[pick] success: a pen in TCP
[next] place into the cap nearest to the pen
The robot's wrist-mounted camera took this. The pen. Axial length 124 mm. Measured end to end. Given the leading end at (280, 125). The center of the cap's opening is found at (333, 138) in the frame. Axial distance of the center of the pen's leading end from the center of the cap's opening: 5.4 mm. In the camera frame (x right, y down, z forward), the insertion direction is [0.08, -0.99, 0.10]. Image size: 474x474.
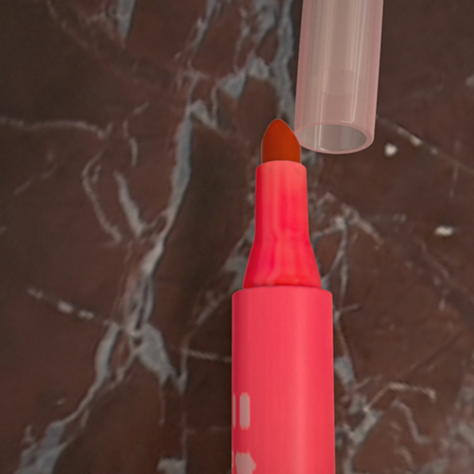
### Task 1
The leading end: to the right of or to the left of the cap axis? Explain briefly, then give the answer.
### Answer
Leading end at (280, 125), cap at (333, 138)
Gap along the axis ≈ 5.4 mm
Pushed straight in, it lands at (283, 91)
Its miss has a component of 52.8 px to the left
Scale that way ≈ 6.02 px/mm
Offset = 52.8 / 6.02 = 8.8 mm
So: Left

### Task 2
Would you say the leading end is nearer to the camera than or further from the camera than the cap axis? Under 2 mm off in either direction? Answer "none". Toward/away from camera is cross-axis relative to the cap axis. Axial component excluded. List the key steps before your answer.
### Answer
Leading end at (280, 125), cap at (333, 138)
Gap along the axis ≈ 5.4 mm
Pushed straight in, it lands at (283, 91)
Its miss has a component of 43.6 px nearer to the camera
Scale that way ≈ 2.65 px/mm
Offset = 43.6 / 2.65 = 16.5 mm
So: Nearer

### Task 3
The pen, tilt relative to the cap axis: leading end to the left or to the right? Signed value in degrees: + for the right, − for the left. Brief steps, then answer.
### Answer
Leading end at (280, 125)
50 mm back along its center line: (283, 457)
If it were straight, that would be at (254, 456)
The difference has a component of 28.5 px to the right
At about 6.92 px/mm, that's 28.5 / 6.92 = 4.1 mm
Its rear end leans asin(4.1 / 50) = 5° that way, so its leading end points to the left
So: -5

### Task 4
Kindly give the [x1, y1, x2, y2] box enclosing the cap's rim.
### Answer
[301, 125, 364, 150]

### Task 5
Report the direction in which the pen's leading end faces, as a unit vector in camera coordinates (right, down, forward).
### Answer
[-0.01, -0.99, 0.11]
